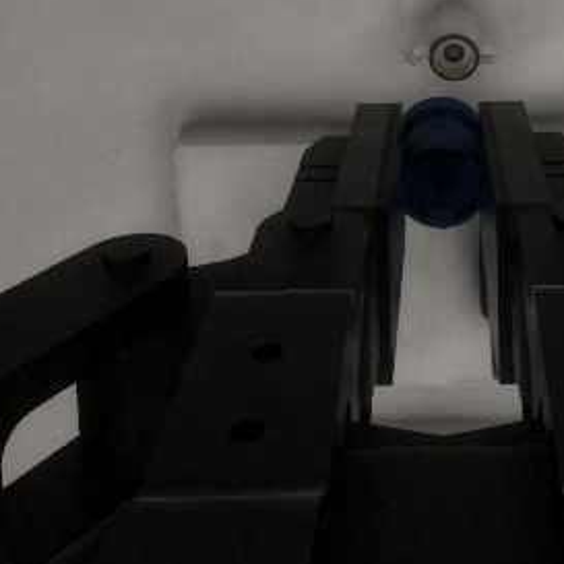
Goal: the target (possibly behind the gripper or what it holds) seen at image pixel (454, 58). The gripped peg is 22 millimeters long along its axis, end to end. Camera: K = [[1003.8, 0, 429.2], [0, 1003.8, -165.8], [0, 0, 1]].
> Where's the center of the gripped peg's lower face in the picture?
(440, 136)
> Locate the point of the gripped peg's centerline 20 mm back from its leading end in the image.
(442, 209)
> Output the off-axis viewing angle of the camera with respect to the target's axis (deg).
26°
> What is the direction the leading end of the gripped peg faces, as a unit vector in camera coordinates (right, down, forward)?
[0.00, -0.22, 0.98]
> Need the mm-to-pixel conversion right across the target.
6.1
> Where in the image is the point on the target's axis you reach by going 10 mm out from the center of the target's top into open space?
(455, 87)
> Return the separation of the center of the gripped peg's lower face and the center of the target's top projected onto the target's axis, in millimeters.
7.2 mm
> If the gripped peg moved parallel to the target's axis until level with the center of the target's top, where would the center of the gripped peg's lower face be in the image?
(440, 113)
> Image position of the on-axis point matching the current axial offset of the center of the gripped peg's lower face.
(454, 79)
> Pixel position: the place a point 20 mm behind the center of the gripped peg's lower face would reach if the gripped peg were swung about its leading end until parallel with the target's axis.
(441, 210)
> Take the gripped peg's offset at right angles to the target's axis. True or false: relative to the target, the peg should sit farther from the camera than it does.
False
